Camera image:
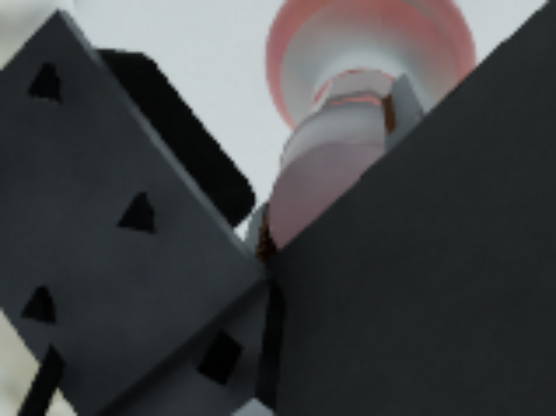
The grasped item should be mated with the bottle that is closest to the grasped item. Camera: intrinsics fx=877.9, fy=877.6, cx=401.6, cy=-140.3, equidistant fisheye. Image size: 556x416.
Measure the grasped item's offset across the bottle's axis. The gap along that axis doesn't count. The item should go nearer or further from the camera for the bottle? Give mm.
Nearer, 1.9 mm.
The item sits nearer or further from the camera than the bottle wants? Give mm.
Further, 1.9 mm.
